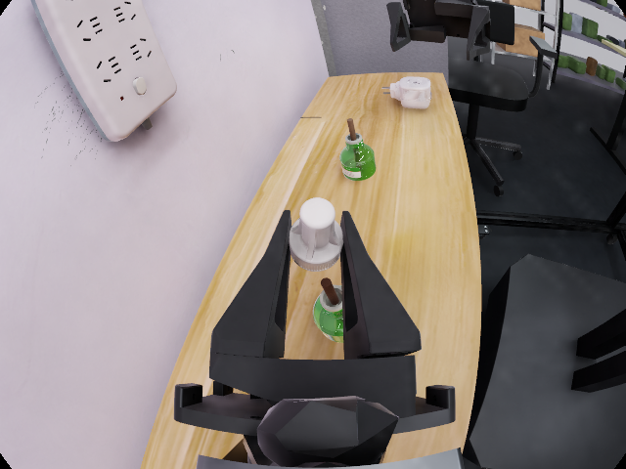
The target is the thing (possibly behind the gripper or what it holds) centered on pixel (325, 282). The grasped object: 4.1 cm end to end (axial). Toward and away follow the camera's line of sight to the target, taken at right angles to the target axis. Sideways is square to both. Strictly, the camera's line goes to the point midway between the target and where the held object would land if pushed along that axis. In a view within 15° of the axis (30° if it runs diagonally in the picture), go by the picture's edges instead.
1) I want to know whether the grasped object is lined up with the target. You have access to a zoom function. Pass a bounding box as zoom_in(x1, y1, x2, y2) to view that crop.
zoom_in(260, 190, 360, 290)
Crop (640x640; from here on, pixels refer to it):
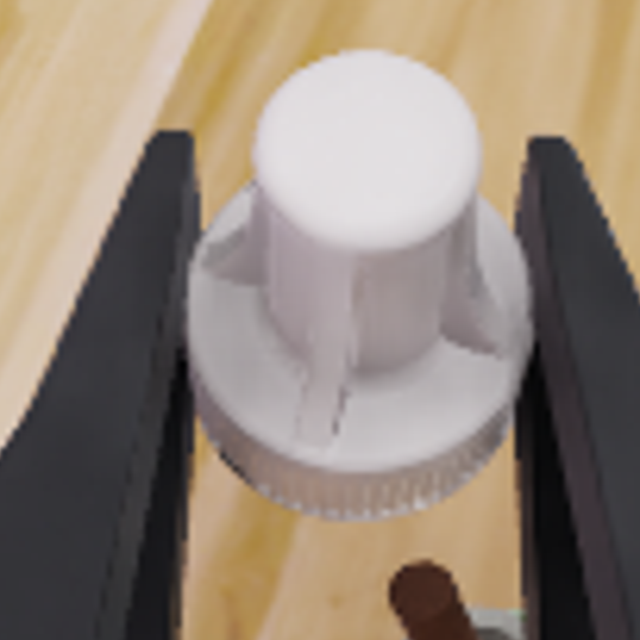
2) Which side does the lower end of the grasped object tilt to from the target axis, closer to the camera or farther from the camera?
farther
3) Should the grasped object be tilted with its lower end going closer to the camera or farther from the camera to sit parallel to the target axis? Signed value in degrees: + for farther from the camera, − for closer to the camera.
-18
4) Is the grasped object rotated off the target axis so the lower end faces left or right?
left
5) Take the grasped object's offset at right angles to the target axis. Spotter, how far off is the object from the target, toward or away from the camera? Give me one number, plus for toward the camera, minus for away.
-3.3 mm
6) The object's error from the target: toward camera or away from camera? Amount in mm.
Away from camera, 3.3 mm.
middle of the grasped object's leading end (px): x=355, y=362
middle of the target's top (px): x=420, y=589
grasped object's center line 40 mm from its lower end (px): x=368, y=147
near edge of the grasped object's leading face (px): x=417, y=512
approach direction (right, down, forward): [0.25, 0.59, 0.77]
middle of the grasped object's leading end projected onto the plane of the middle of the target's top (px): x=440, y=549
